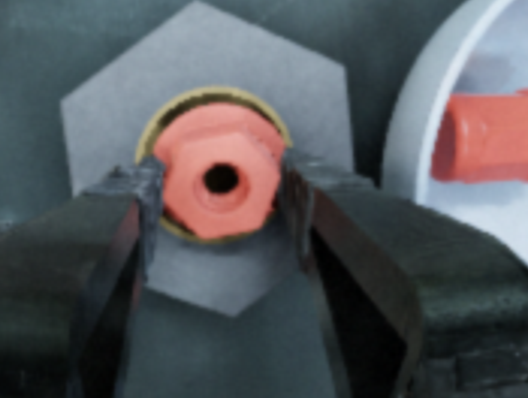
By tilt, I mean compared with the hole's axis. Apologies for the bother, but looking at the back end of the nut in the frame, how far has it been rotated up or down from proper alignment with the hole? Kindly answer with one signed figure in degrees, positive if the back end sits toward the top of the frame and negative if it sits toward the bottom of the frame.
-9°
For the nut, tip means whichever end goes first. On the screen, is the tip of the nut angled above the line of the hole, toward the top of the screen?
Yes
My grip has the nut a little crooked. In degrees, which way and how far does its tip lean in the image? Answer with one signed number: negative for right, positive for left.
-6°
